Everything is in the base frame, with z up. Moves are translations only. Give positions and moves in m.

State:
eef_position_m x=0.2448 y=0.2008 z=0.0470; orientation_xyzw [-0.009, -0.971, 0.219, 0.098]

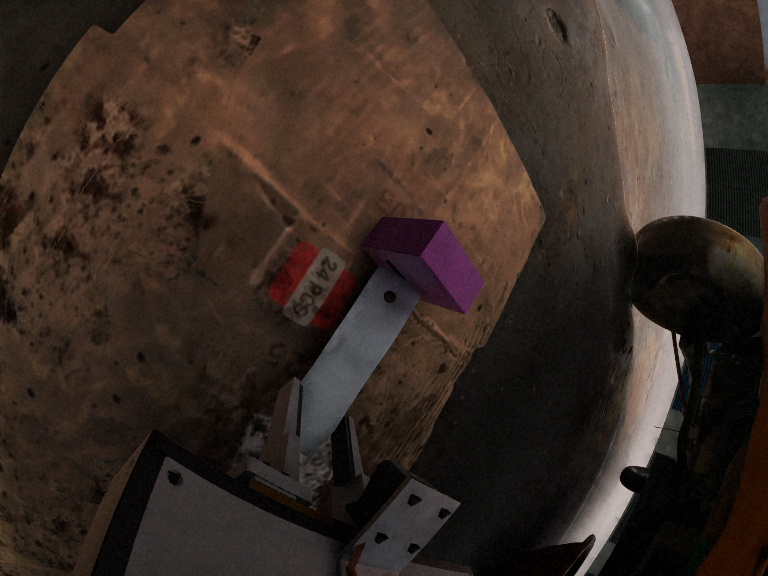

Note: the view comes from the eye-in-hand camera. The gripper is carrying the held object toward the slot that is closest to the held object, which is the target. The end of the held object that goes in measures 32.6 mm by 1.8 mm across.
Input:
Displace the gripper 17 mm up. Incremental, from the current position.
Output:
x=0.0000 y=0.0000 z=0.0170
